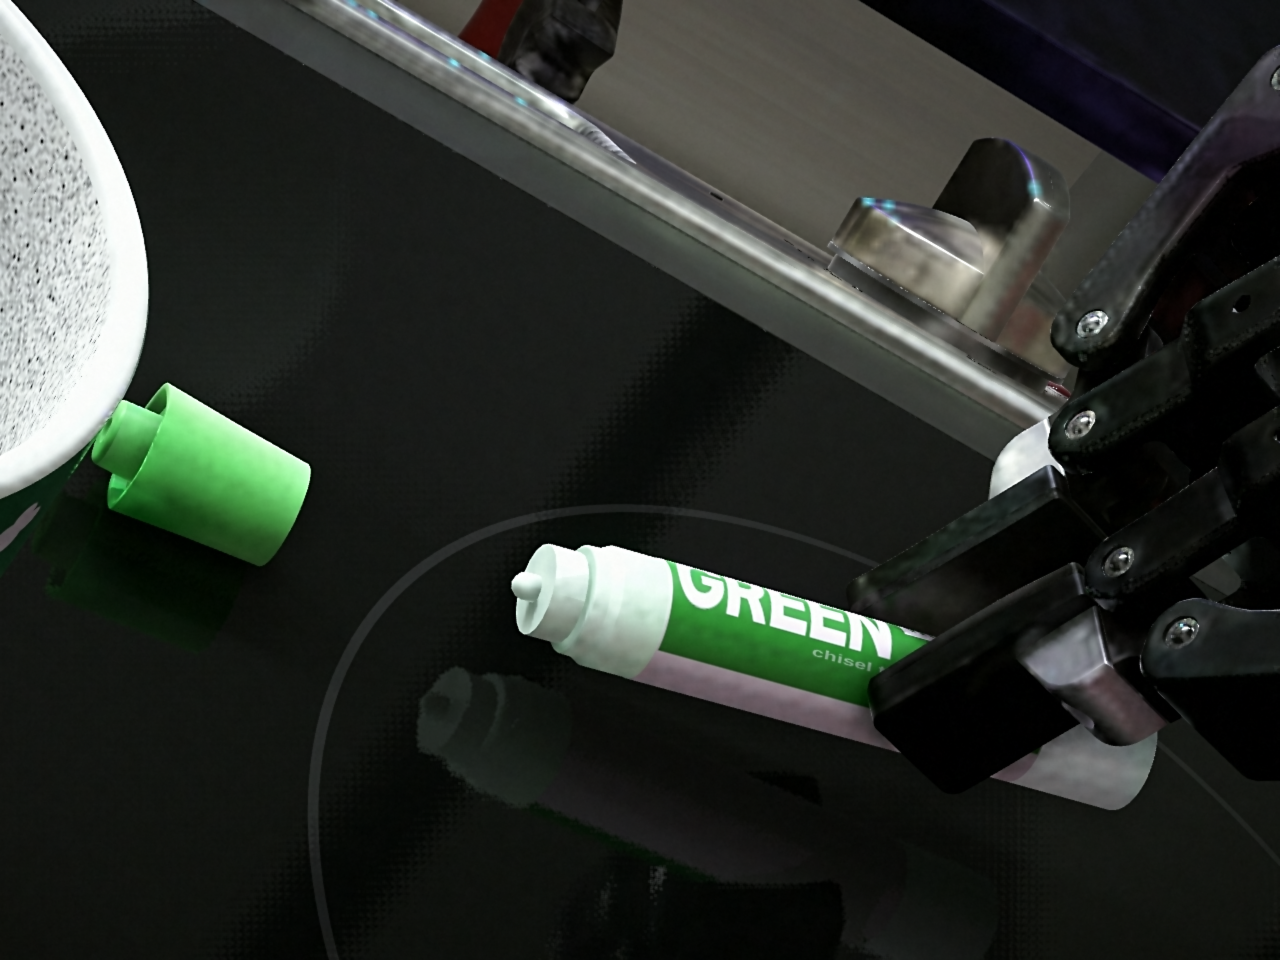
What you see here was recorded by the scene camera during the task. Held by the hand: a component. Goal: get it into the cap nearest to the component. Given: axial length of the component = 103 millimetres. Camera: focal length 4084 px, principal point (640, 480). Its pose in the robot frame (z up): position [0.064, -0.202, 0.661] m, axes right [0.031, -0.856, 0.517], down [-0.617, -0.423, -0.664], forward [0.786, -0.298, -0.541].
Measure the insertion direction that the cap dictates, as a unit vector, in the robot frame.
[0.00, 1.00, 0.00]
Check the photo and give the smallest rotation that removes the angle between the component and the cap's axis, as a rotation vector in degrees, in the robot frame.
[5, 0, -9]
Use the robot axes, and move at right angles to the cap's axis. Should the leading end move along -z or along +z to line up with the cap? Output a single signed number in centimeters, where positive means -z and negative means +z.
0.39
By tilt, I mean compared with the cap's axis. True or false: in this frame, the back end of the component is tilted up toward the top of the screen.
True
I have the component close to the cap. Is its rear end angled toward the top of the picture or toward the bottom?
Top
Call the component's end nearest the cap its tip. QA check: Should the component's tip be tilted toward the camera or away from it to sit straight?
The tip should be tilted 4° away from the camera.
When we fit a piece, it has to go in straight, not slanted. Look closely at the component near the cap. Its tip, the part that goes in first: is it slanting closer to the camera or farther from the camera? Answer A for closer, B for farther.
A
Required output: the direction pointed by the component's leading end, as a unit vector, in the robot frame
[-0.16, 0.98, -0.09]
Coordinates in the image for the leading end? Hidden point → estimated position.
(512, 582)
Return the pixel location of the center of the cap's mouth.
(283, 515)
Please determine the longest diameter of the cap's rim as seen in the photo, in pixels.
102 px
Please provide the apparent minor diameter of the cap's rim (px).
23 px
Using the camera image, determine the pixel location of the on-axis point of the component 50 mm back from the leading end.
(819, 667)
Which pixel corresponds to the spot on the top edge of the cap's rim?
(306, 468)
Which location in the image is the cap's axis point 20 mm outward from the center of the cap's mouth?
(408, 574)
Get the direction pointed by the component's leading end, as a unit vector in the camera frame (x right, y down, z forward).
[-0.89, -0.26, -0.37]
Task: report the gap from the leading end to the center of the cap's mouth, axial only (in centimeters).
3.46 cm
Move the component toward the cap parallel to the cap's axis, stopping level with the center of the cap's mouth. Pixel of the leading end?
(299, 479)
